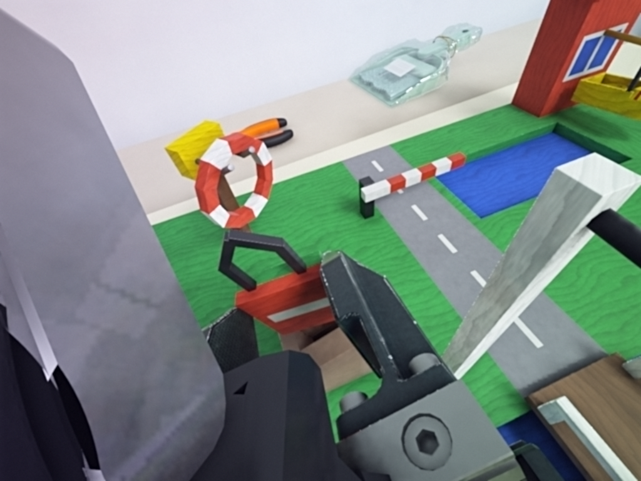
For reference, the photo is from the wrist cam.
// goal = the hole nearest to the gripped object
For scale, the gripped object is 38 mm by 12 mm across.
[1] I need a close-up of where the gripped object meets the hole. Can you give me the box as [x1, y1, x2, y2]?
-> [130, 170, 420, 460]
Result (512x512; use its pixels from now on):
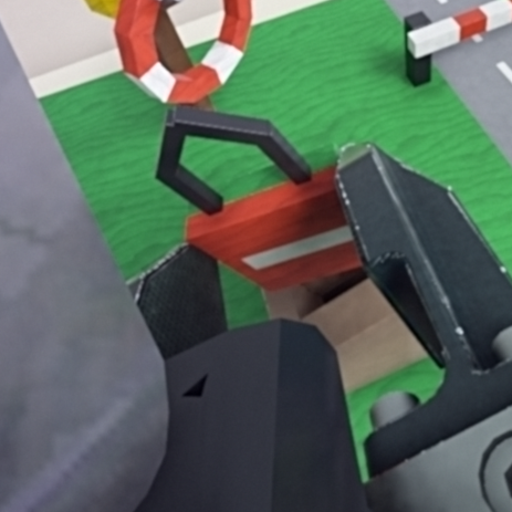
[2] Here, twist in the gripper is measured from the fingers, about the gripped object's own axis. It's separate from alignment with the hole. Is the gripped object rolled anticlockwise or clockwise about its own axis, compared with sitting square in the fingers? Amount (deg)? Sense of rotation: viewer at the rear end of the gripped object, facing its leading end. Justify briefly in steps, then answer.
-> Across its leading end, its midline runs from [269, 272] to [394, 234]
Square in the fingers, that would run from [271, 286] to [390, 221]
So it's rolled about 12° clockwise
Answer: 12° clockwise
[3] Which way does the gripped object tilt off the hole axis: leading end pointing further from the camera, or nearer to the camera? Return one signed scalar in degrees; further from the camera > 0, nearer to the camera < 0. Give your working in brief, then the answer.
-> If it were straight, the gripped object would be seen about 33° from end-on
It's seen about 33° from end-on
Its rear end leans 33 - 33 = 0°
Answer: 0
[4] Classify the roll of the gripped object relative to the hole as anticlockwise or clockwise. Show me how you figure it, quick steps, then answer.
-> Across its leading end, its midline runs from [269, 272] to [394, 234]
Matched to the hole, that would run from [271, 287] to [389, 219]
So it's rolled about 14° clockwise
Answer: clockwise
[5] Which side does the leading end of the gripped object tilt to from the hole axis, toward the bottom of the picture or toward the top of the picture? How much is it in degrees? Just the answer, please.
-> 5° down
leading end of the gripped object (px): [329, 254]
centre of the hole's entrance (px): [347, 265]
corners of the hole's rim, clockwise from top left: [286, 279], [393, 212], [414, 250], [299, 320]
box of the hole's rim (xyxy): [286, 212, 414, 320]
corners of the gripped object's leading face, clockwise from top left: [268, 252], [390, 214], [398, 255], [269, 293]
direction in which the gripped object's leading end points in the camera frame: [0.40, 0.55, 0.73]
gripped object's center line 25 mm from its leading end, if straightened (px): [281, 223]
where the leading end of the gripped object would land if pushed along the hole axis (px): [349, 266]
